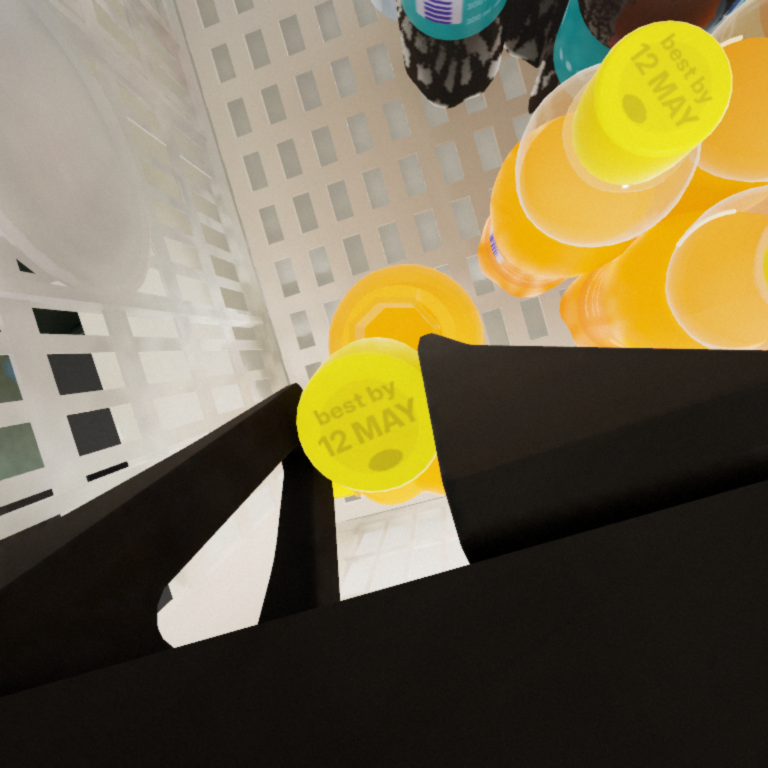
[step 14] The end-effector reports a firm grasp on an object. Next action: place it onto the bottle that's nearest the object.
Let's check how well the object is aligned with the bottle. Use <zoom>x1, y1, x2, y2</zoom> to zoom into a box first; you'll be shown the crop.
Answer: <zoom>160, 200, 530, 570</zoom>
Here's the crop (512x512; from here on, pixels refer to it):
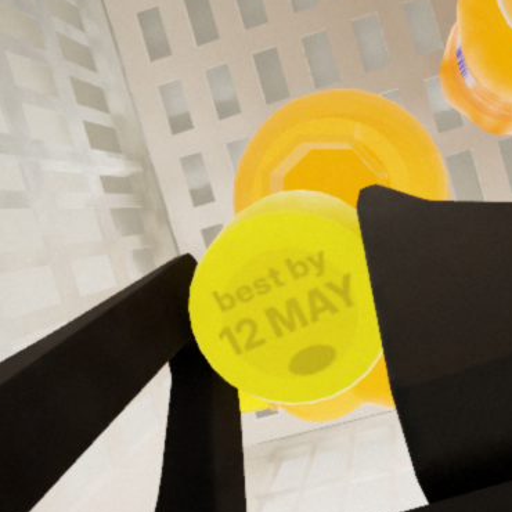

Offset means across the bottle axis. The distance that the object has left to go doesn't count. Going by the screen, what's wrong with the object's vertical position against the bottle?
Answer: It's low

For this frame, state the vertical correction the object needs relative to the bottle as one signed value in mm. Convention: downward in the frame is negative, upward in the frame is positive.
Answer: +12.5 mm

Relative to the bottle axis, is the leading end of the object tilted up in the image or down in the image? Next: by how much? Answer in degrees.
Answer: 10° up

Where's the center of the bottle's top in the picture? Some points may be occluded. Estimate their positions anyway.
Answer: (323, 197)

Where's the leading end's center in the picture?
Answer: (301, 275)

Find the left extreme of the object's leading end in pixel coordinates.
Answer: (215, 275)

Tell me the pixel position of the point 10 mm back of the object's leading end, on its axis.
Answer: (295, 294)

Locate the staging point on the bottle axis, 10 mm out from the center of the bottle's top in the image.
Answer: (316, 196)

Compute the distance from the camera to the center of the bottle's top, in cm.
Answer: 11.4 cm

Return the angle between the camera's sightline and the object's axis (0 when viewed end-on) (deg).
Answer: 17

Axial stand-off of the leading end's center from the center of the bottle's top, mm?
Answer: Unclear from nearly end-on: probably 3 to 15 mm. A side view would help.

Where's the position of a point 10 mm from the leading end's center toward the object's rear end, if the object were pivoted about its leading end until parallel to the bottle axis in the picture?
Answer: (291, 282)

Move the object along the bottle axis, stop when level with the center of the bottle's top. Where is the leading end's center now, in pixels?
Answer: (308, 269)
